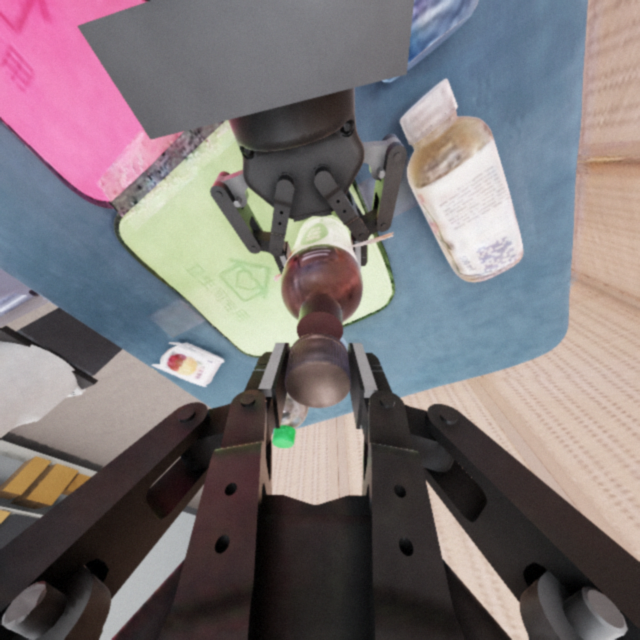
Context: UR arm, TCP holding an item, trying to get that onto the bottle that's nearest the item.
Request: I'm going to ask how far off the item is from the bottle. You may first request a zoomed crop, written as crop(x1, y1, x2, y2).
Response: crop(250, 290, 370, 410)
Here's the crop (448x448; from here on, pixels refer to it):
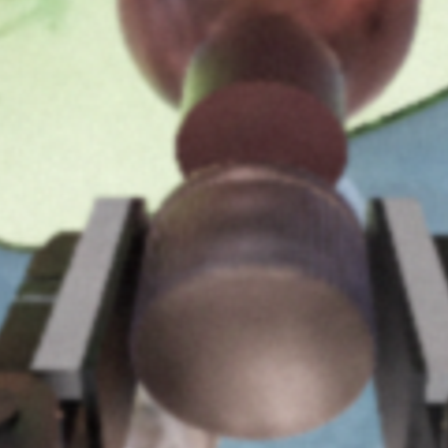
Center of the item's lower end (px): [256, 248]
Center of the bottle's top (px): [261, 154]
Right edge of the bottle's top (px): [349, 157]
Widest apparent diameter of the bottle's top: 174 px
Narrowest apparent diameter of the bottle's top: 135 px
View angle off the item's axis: 39°
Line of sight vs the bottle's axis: 39°
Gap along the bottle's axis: 13.8 mm
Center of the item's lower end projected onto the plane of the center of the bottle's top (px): [258, 187]
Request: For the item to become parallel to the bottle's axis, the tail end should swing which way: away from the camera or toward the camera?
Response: Away
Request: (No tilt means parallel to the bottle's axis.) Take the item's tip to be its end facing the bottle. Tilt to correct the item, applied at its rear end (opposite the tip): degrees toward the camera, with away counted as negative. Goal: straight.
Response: -7°
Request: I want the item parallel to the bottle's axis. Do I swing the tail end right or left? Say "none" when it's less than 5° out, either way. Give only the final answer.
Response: none
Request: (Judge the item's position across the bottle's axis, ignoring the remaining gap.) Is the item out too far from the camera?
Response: Yes
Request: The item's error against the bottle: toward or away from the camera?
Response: Away
